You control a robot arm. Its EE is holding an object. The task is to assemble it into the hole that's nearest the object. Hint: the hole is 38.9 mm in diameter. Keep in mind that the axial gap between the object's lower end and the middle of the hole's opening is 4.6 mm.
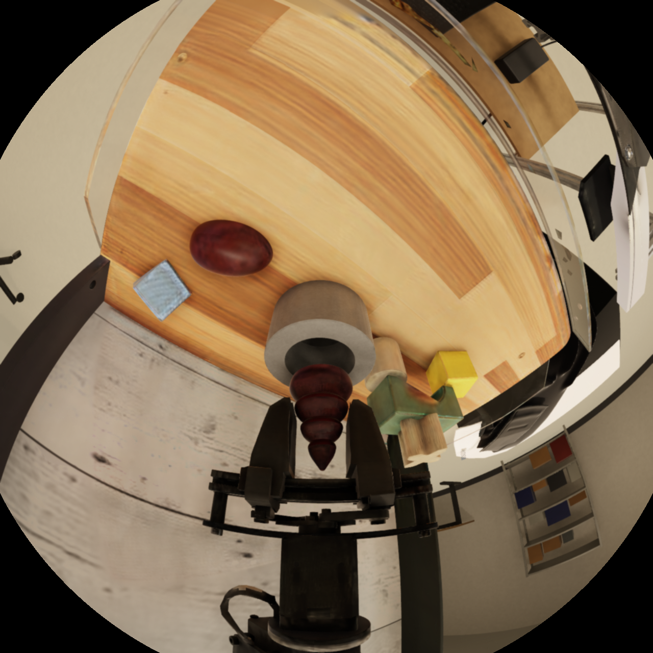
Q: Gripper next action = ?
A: Swing the object's tail end 4° to the near side, pivoting on its leading end. Shift the object 7 mm to the near side. Then push it straight in.

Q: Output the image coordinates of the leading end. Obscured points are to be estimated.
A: [320, 377]

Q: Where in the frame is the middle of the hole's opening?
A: [319, 363]

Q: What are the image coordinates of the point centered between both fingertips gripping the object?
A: [321, 410]

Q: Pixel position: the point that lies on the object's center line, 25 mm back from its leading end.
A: [321, 418]

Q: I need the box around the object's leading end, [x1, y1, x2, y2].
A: [294, 361, 347, 391]

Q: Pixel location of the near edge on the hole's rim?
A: [320, 337]

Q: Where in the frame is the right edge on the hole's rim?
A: [355, 363]

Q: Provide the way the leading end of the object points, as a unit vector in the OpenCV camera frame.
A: [-0.02, -0.71, 0.70]

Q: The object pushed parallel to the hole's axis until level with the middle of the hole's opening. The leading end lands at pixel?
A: [320, 371]

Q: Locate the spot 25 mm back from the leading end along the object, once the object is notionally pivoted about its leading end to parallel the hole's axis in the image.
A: [320, 416]
